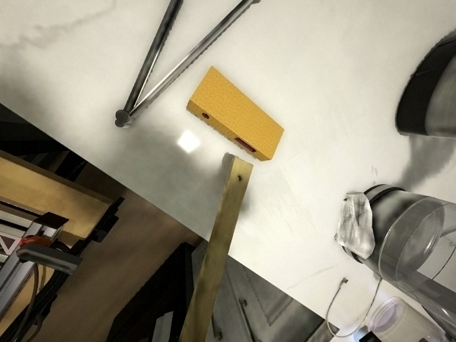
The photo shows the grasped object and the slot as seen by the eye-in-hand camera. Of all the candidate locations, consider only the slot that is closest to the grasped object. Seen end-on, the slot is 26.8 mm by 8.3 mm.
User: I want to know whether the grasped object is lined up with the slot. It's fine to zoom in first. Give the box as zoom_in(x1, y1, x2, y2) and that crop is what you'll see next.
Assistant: zoom_in(160, 80, 320, 240)
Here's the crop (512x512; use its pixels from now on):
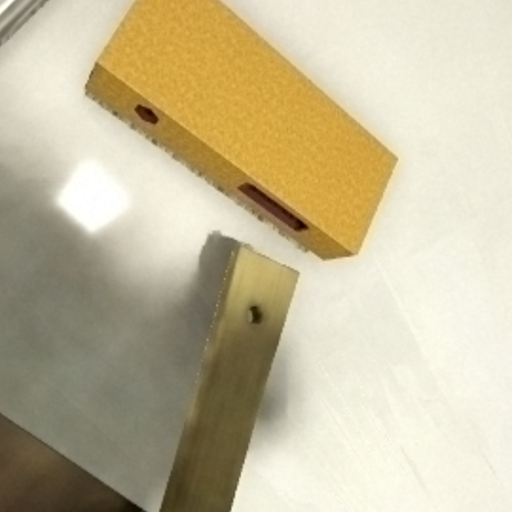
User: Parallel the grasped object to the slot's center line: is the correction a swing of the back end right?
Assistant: no
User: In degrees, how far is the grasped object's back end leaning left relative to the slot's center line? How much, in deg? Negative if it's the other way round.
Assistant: -9
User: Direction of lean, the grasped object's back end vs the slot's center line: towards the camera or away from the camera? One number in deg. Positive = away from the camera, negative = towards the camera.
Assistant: -1
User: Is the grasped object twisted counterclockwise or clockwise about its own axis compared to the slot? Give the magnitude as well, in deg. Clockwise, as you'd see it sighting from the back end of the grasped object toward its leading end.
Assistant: clockwise, 1 deg
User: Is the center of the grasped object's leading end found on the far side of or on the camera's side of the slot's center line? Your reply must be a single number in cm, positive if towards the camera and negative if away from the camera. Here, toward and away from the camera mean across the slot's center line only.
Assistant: 0.19
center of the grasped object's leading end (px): (267, 258)
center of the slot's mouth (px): (274, 208)
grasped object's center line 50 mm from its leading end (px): (226, 404)
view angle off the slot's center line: 64 deg
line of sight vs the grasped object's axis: 69 deg
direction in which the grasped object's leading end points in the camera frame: [0.28, -0.92, 0.27]
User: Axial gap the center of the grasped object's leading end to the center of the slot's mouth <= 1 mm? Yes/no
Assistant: no
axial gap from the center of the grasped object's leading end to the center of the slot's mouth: 1.87 cm
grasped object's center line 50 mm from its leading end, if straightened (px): (203, 395)
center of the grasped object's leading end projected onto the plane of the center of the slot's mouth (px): (289, 212)
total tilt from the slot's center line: 9 deg
